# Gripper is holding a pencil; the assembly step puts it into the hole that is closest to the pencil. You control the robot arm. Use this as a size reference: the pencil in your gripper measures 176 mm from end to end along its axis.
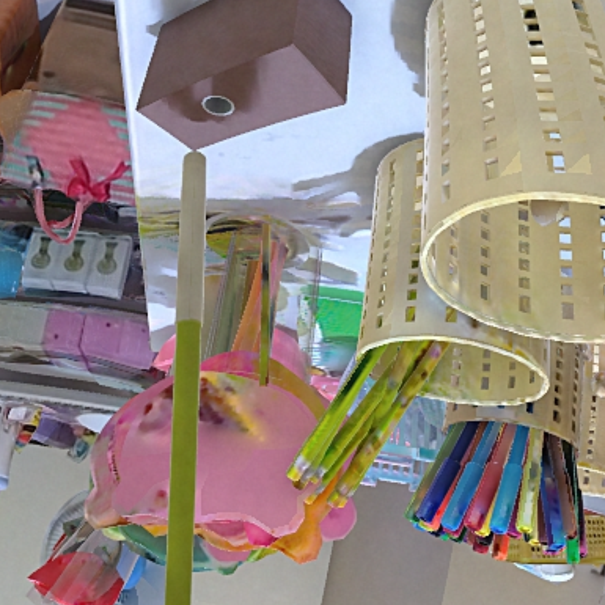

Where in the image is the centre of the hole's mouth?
(218, 105)
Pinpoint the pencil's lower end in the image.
(195, 155)
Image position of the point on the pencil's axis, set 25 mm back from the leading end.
(192, 215)
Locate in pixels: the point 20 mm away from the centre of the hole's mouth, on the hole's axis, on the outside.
(208, 149)
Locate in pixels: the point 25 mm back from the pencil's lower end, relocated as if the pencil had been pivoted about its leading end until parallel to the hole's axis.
(181, 217)
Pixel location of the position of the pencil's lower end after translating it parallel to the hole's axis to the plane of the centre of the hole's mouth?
(204, 114)
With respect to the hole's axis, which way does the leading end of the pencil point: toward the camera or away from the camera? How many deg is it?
5.3° away
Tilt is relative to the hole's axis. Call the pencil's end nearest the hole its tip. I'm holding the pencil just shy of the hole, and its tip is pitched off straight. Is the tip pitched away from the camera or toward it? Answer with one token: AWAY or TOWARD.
AWAY
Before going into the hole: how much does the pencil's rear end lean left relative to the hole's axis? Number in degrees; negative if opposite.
-7.4
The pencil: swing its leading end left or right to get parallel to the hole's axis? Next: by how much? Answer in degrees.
7.4° right
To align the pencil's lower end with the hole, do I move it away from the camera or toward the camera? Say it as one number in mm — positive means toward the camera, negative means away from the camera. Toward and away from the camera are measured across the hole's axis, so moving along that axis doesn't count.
+6
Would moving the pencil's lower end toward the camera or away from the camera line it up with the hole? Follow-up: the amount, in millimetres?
6 mm toward
